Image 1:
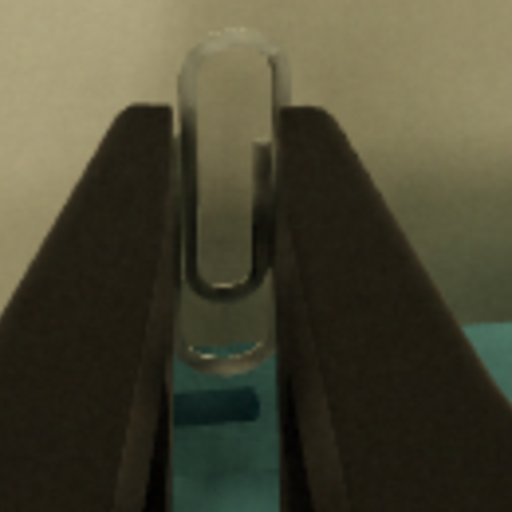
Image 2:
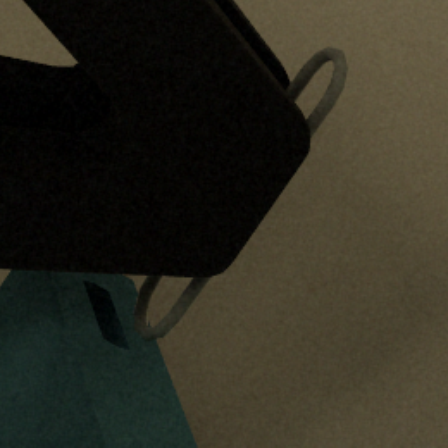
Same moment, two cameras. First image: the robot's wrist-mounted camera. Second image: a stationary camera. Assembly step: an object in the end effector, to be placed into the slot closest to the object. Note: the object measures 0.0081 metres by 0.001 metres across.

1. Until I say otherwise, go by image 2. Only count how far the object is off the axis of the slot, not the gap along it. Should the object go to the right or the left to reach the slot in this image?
The left
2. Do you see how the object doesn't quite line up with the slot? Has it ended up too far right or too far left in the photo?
It's ended up too far right.
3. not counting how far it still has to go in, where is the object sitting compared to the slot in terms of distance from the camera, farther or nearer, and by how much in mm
nearer, 1.6 mm
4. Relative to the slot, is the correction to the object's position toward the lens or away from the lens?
Away from the lens
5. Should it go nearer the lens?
No
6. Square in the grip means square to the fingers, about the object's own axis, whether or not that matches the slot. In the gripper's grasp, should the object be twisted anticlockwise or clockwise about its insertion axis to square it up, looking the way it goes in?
Clockwise
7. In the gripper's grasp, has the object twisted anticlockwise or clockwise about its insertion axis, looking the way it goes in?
Anticlockwise
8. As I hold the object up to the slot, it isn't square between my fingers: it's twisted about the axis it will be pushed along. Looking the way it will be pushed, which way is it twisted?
Counterclockwise
